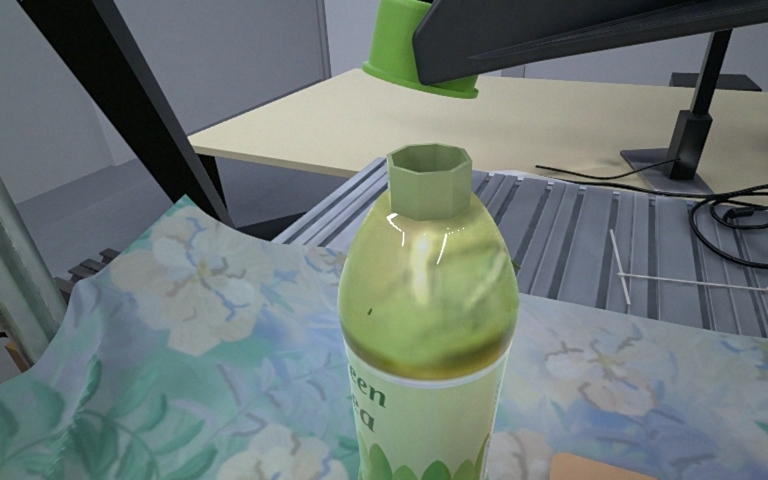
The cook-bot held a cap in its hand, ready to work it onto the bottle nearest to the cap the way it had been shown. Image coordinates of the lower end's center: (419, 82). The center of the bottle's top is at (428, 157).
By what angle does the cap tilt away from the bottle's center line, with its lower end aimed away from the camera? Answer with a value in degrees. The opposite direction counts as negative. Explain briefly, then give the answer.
If it were straight, the cap would be seen about 77° from end-on
It's seen about 83° from end-on
Its top leans 83 - 77 = 6° away from the camera, so its lower end points towards the camera
=> -6
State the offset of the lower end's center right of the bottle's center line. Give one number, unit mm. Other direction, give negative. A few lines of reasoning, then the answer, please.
Lower end at (419, 82), bottle at (428, 157)
Gap along the axis ≈ 22.7 mm
Pushed straight on, it lands at (419, 158)
Its miss has a component of 8.5 px left
Scale that way ≈ 3.27 px/mm
Offset = 8.5 / 3.27 = 2.6 mm
=> -2.6
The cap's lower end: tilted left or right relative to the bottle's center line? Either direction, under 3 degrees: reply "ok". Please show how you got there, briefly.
Lower end at (419, 82)
10 mm back along its center line: (428, 44)
If it were straight, that would be at (419, 44)
The difference has a component of 9.3 px right
At about 3.71 px/mm, that's 9.3 / 3.71 = 2.5 mm
Its top leans asin(2.5 / 10) = 14° that way, so its lower end points left
=> Left
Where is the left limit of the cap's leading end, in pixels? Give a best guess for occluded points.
(361, 68)
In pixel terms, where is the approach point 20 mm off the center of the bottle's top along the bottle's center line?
(428, 91)
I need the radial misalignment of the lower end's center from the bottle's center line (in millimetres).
2.7 mm
